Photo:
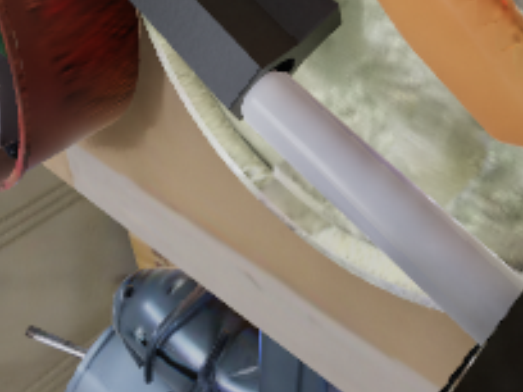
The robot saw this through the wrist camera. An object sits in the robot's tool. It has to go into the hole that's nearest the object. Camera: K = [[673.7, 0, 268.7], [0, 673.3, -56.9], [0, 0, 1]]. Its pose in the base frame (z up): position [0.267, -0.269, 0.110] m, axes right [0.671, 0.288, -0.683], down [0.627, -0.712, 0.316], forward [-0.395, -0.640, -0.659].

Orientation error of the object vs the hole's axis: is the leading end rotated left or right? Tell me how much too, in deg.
left, 4°

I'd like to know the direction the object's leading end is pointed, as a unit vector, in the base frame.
[-1.00, -0.09, 0.02]

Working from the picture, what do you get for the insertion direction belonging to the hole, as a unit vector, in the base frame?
[-1.00, 0.00, 0.00]

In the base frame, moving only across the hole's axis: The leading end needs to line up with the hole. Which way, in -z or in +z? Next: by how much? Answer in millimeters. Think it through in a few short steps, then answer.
Move right ≈ 2.8 mm, along [0.00, 0.60, -0.80]
Move away from the camera ≈ 6.7 mm, along [0.00, -0.80, -0.60]
z: 2.8 × -0.8 + 6.7 × -0.6 = -6.3 mm
Answer: -z, 6.3 mm

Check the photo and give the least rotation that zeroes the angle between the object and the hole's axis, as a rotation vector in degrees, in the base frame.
[0, -1, -5]

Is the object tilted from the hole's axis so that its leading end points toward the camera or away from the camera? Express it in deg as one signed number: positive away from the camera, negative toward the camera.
4

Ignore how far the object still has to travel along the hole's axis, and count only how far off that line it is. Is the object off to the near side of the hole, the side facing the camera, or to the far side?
near

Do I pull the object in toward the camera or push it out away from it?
Push it out away from the camera, 6.7 mm.

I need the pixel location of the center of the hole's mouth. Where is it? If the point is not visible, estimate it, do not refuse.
[270, 82]

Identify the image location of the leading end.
[259, 91]

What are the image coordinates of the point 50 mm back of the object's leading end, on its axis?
[464, 277]

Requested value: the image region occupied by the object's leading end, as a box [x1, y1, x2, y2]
[238, 67, 280, 114]

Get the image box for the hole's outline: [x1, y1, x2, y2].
[245, 58, 294, 107]

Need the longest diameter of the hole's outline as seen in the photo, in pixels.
67 px

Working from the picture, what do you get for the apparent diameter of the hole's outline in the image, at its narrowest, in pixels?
17 px

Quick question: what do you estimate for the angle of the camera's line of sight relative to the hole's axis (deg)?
75°

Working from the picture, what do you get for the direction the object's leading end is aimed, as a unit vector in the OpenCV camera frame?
[-0.71, -0.55, 0.44]

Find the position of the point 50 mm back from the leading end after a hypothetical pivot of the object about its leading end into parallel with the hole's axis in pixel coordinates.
[449, 294]

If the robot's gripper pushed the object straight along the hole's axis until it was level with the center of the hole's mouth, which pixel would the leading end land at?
[255, 86]

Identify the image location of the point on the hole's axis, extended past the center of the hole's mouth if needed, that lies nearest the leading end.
[275, 87]
